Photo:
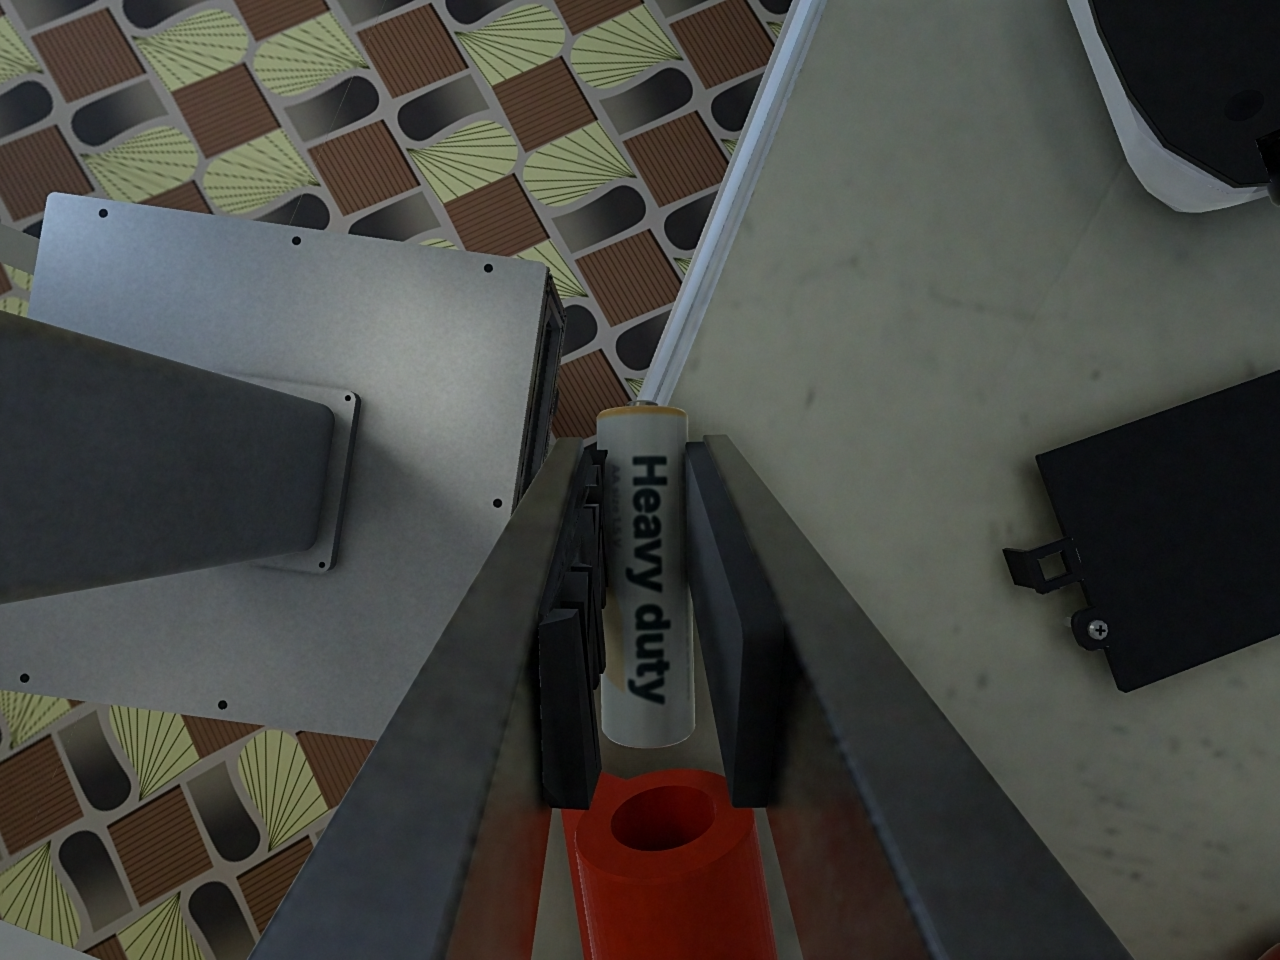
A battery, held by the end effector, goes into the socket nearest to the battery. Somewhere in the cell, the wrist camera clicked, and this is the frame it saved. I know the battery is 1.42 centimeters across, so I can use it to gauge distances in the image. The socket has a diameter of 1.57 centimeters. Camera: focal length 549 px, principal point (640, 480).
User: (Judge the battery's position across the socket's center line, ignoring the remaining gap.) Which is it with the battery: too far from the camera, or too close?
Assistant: Too far from the camera, 3 mm.
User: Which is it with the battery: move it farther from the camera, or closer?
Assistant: Move it closer to the camera, 3 mm.
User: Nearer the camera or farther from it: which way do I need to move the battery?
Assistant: Nearer the camera.
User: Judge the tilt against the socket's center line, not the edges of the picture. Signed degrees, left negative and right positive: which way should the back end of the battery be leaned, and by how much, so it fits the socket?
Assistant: -8.1°
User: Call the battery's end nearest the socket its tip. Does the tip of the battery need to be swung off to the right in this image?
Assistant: Yes.
